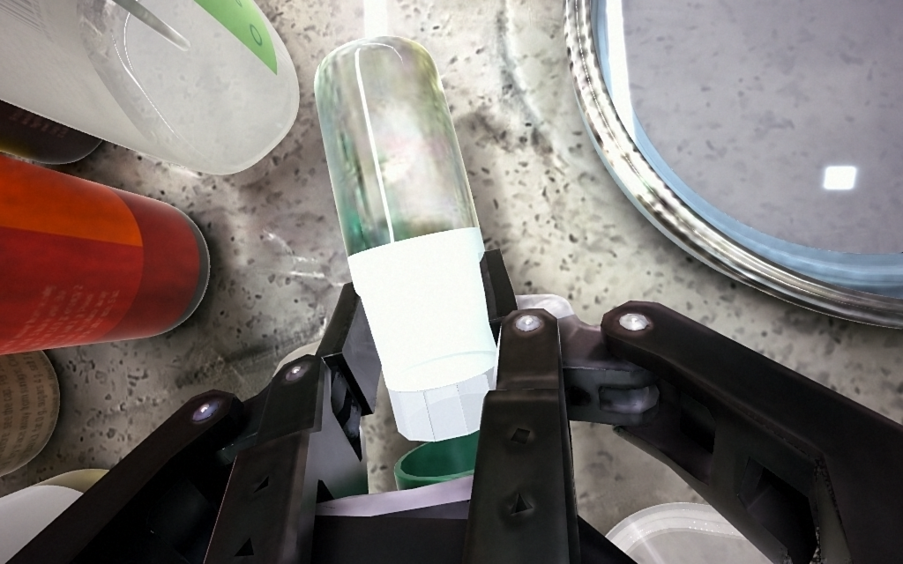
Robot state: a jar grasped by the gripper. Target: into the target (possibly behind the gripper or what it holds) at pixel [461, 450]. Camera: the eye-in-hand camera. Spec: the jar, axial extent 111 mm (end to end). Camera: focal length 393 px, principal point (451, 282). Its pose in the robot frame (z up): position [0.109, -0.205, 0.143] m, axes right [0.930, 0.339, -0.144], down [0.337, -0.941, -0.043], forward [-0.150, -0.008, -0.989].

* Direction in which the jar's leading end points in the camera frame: [0.23, 0.97, 0.04]
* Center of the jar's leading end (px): (454, 413)

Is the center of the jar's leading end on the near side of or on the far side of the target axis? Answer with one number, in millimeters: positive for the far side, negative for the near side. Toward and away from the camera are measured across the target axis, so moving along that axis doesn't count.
3

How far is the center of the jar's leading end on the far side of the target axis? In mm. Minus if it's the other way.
3
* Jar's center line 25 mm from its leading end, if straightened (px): (436, 336)

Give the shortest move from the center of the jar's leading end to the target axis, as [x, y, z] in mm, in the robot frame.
[0.1, 0.2, 3.5]
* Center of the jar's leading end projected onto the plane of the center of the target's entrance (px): (461, 446)

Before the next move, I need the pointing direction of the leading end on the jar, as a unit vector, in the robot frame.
[0.54, -0.84, -0.11]

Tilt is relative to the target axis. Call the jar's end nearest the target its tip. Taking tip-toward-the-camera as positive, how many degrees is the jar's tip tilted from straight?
-9 degrees
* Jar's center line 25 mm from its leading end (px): (435, 337)

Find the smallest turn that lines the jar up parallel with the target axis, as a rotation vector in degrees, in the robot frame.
[-7, -5, 1]

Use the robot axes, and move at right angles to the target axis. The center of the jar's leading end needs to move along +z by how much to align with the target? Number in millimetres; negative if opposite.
3
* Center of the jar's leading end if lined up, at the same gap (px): (453, 416)
